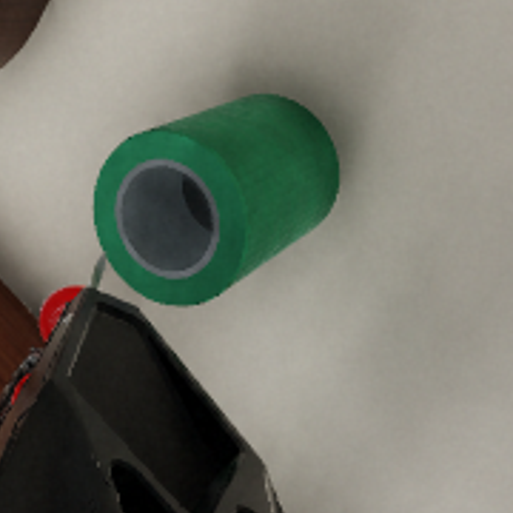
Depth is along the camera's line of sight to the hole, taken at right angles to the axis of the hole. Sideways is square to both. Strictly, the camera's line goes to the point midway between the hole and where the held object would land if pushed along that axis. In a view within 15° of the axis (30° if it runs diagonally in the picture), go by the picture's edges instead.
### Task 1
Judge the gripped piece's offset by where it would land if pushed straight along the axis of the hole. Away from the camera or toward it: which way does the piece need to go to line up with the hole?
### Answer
toward
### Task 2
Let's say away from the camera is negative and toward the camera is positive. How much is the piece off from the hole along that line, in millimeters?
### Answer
-5.9 mm
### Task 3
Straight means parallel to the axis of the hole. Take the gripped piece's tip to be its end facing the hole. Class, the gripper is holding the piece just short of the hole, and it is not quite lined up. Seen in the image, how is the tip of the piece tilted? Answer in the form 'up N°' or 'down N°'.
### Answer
up 24°
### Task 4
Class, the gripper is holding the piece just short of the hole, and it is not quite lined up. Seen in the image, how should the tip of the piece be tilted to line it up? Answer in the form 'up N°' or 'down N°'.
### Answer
down 24°
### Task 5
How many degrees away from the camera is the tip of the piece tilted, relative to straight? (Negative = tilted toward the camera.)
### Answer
8°
